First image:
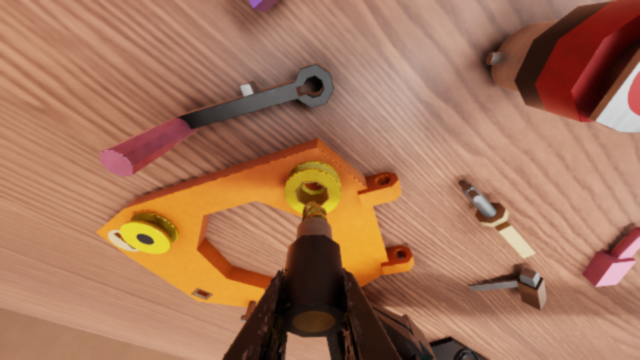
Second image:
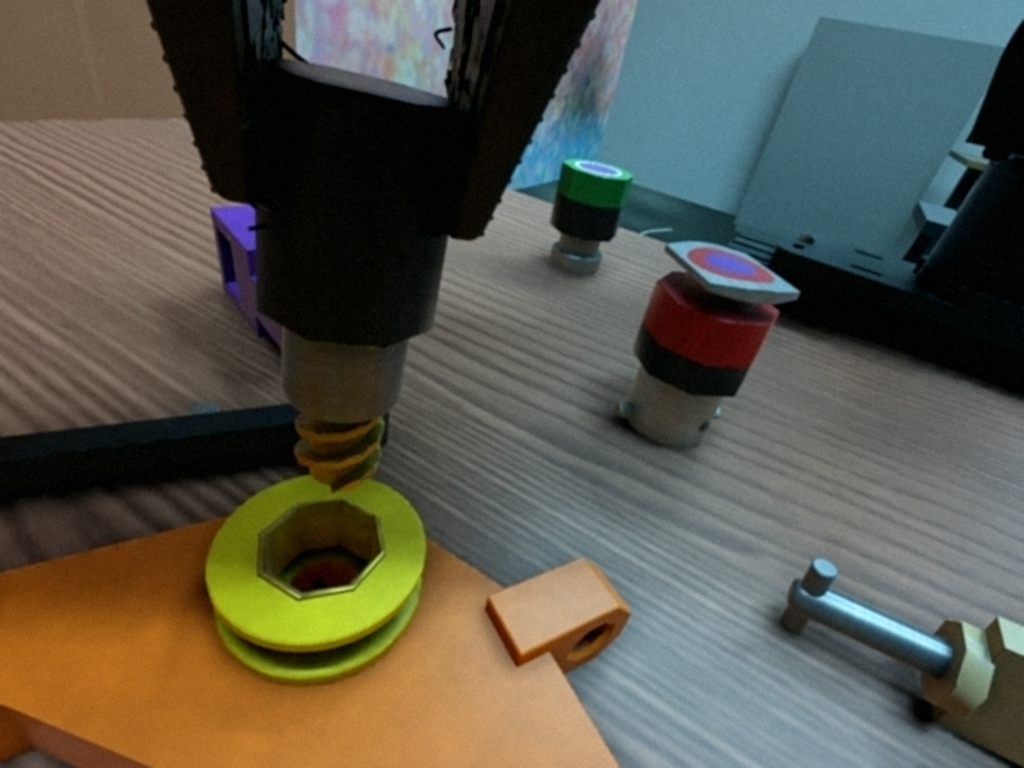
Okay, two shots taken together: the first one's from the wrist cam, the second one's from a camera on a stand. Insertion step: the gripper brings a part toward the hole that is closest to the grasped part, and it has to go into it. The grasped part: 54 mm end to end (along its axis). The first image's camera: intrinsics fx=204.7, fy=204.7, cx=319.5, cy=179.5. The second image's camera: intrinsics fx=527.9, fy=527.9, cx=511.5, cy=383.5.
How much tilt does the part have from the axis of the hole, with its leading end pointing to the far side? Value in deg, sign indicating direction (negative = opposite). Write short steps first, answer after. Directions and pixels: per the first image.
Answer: Leading end at (314, 208)
50 mm back along its center line: (314, 309)
If it were straight, that would be at (305, 312)
The difference has a component of 3.1 px to the near side
At about 1.49 px/mm, that's 3.1 / 1.49 = 2.1 mm
Its tail end leans asin(2.1 / 50) = 2° that way, so its leading end points to the far side
Answer: 2
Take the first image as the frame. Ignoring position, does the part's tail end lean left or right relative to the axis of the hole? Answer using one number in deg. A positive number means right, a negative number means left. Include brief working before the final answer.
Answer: Leading end at (314, 208)
50 mm back along its center line: (314, 309)
If it were straight, that would be at (305, 312)
The difference has a component of 8.4 px right
At about 3.12 px/mm, that's 8.4 / 3.12 = 2.7 mm
Its tail end leans asin(2.7 / 50) = 3° that way, so its leading end points left
Answer: 3
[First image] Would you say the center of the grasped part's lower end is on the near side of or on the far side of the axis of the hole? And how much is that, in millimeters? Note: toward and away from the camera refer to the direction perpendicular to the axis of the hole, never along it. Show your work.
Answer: The first image: leading end at (314, 208), hole at (312, 195)
The second image: leading end at (337, 469), hole at (322, 542)
Let g be the gap along the axis, d the offset away from the first image's camera, and s the offset to the right in the first image
s ≈ 1.9 mm
In the first image it looks 7.0 mm out along the axis: 0.62 g + 0.79 d - 0.01 s = 7.0
In the second image it looks 10.7 mm out along the axis: 0.63 g - 0.76 d - 0.17 s = 10.7
Solving: g = 14.5 mm, d = -2.5 mm
Answer: 2.5 mm to the near side
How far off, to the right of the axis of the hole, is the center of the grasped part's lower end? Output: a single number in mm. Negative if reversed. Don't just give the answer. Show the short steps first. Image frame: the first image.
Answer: Leading end at (314, 208), hole at (312, 195)
Gap along the axis ≈ 14.5 mm
Pushed straight in, it lands at (316, 192)
Its miss has a component of 3.3 px right
Scale that way ≈ 1.7 px/mm
Offset = 3.3 / 1.7 = 1.9 mm
Answer: 1.9
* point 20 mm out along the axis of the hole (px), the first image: (309, 219)
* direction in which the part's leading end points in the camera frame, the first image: [-0.02, -0.52, 0.85]
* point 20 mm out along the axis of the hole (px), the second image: (319, 453)
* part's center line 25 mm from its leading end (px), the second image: (348, 326)
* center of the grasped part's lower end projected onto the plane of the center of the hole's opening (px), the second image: (337, 531)
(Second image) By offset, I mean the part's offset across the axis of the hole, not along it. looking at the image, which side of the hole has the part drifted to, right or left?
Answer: right
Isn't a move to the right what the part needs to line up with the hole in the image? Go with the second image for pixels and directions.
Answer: No
